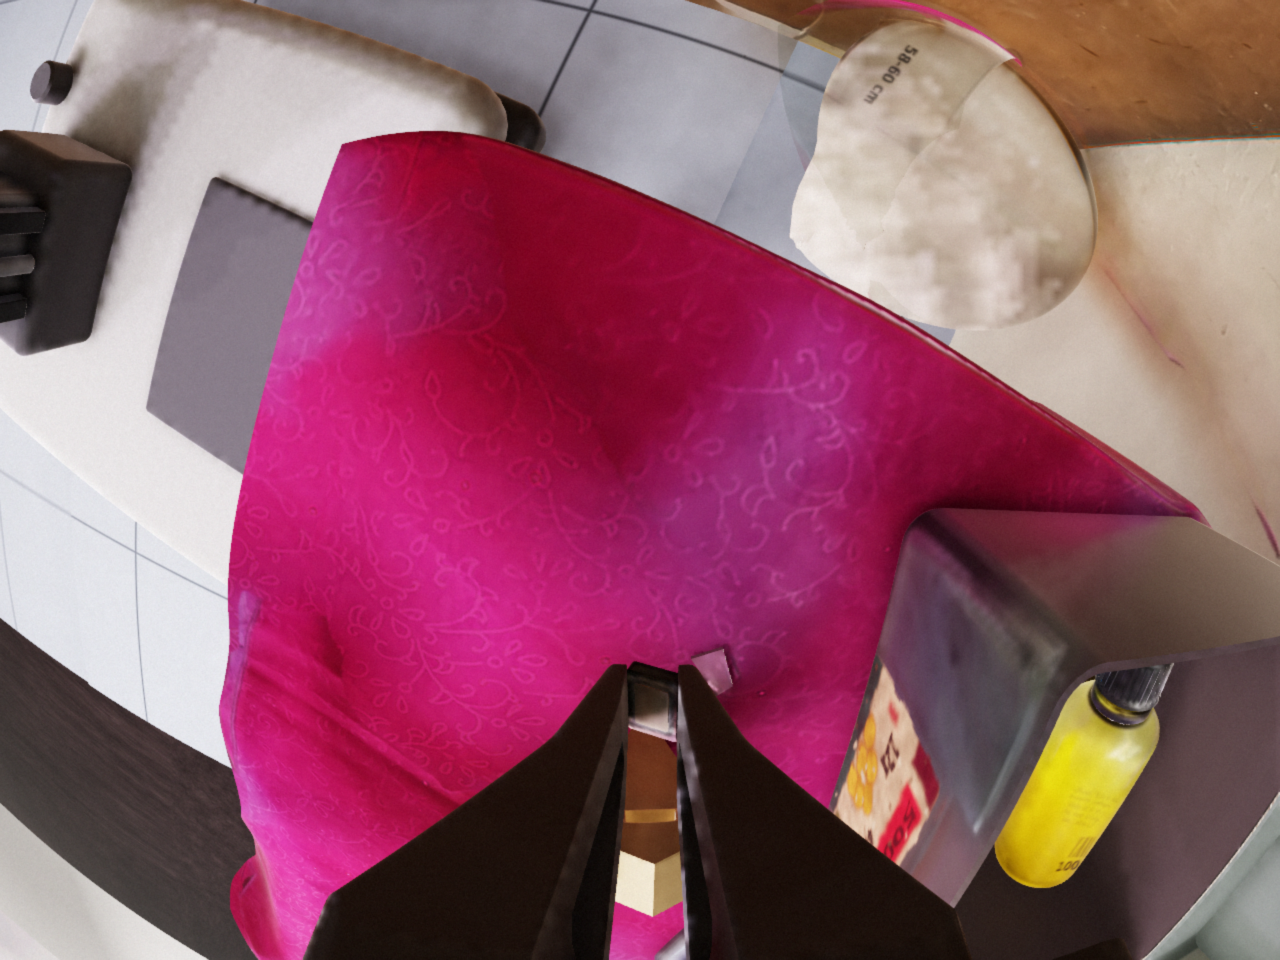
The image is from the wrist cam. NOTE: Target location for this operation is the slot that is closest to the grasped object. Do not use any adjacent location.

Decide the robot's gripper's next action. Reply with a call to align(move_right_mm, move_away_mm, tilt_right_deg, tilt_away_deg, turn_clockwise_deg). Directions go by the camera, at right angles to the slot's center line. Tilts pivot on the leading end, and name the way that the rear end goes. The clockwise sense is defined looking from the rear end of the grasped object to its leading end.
align(-0.5, 1.8, 1, 4, -28)
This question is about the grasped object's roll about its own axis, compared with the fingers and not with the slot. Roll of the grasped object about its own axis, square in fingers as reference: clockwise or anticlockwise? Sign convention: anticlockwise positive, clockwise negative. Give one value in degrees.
-23.2
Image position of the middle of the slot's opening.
(650, 815)
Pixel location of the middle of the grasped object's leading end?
(654, 731)
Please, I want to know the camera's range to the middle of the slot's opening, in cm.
14.8 cm
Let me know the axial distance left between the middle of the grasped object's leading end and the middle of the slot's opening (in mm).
28.6 mm
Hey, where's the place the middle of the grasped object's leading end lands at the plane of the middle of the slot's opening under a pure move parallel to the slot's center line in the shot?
(652, 821)
